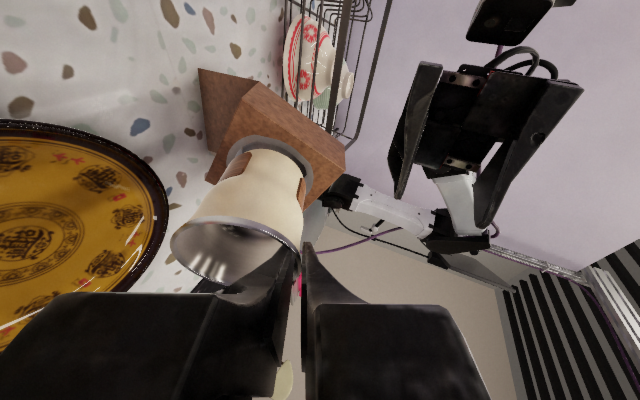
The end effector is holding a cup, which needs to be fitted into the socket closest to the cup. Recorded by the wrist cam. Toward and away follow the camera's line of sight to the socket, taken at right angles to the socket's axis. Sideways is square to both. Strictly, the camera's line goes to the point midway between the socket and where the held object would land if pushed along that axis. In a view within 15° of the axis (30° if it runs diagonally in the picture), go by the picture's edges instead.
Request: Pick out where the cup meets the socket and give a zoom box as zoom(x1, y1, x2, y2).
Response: zoom(130, 70, 360, 300)
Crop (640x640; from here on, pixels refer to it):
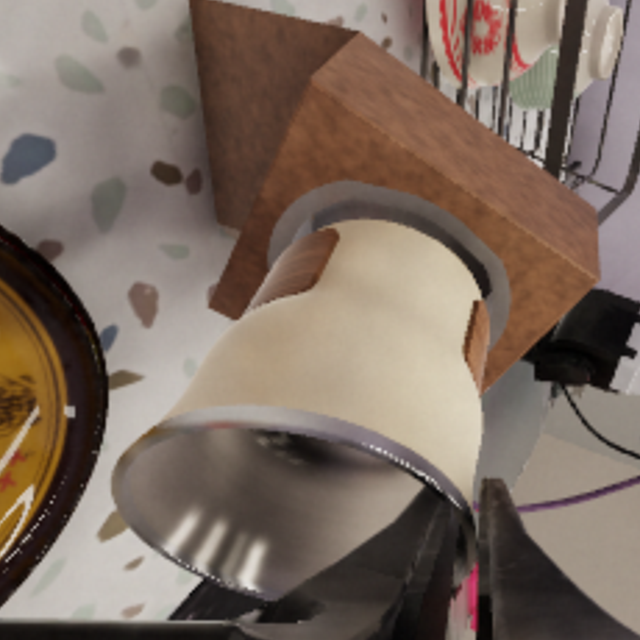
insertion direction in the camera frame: [0.06, -0.67, 0.74]
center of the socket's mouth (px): (391, 292)
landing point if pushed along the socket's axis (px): (395, 284)
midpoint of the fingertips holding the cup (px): (465, 467)
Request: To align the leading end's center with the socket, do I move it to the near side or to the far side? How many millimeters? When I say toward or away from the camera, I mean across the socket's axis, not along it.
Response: far side, 4.1 mm
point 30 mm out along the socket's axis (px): (368, 349)
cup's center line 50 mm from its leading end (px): (344, 421)
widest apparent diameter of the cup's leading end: 203 px
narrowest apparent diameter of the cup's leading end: 149 px
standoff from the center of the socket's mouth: 11.7 mm
